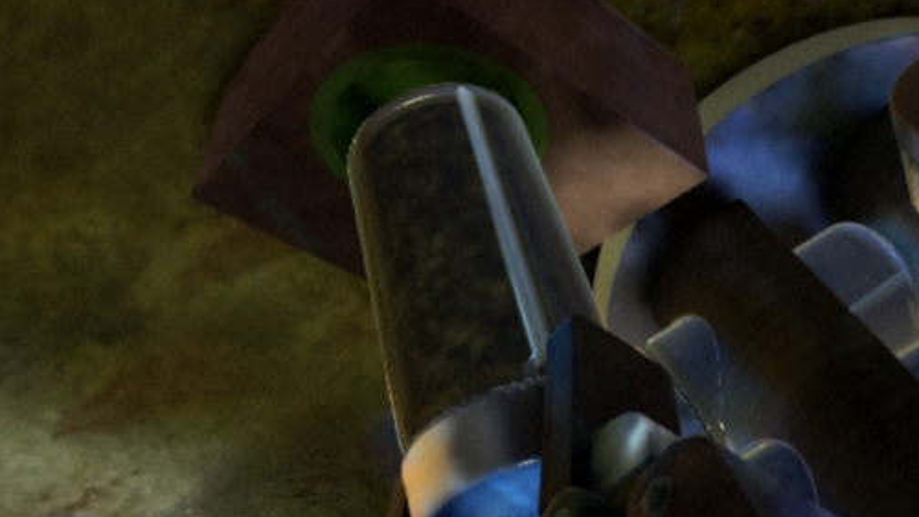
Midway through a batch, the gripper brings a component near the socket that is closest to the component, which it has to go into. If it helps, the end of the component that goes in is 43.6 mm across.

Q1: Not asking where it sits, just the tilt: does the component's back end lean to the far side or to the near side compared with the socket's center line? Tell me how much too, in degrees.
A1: near side, 4.1 degrees
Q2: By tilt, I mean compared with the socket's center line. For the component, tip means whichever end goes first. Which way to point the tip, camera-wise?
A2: Toward the camera.
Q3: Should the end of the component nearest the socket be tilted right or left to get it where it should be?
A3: right
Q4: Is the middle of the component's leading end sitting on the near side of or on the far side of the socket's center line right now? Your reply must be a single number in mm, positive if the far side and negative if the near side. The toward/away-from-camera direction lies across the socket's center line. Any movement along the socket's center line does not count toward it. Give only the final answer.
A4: -3.1
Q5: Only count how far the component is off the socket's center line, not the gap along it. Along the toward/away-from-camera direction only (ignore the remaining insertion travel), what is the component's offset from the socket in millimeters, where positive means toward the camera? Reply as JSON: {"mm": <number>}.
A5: {"mm": 3.1}
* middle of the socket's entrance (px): (427, 136)
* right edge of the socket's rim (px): (526, 145)
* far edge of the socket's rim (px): (421, 199)
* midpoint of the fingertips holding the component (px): (529, 423)
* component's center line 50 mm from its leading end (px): (485, 316)
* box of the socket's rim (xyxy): [328, 60, 527, 199]
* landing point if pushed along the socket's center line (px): (437, 128)
